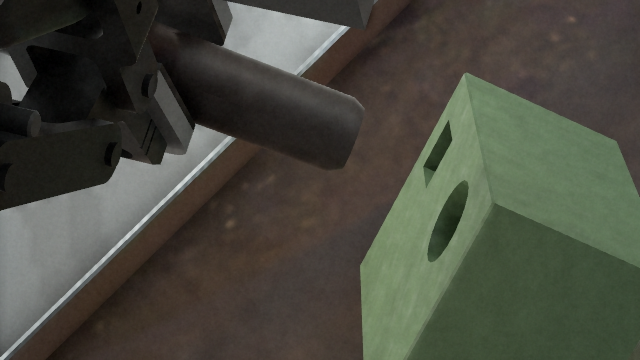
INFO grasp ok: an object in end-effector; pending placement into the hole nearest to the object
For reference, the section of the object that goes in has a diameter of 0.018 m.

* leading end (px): (352, 138)
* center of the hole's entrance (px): (447, 221)
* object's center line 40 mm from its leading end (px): (186, 76)
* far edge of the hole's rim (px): (438, 216)
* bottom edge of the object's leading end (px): (339, 172)
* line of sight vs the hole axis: 76.1 deg
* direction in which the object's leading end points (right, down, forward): [0.93, 0.35, 0.10]
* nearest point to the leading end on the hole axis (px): (332, 170)
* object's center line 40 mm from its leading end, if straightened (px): (191, 66)
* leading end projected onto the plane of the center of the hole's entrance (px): (470, 191)
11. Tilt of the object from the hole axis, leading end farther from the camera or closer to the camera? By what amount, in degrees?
closer, 3.8 deg
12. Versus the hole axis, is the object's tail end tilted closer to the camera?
no
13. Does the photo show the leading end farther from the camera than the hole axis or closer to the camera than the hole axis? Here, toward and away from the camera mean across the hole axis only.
closer
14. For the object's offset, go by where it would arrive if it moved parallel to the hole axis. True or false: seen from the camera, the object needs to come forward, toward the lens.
False
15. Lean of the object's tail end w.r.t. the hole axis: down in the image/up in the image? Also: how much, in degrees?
down, 3.5 deg
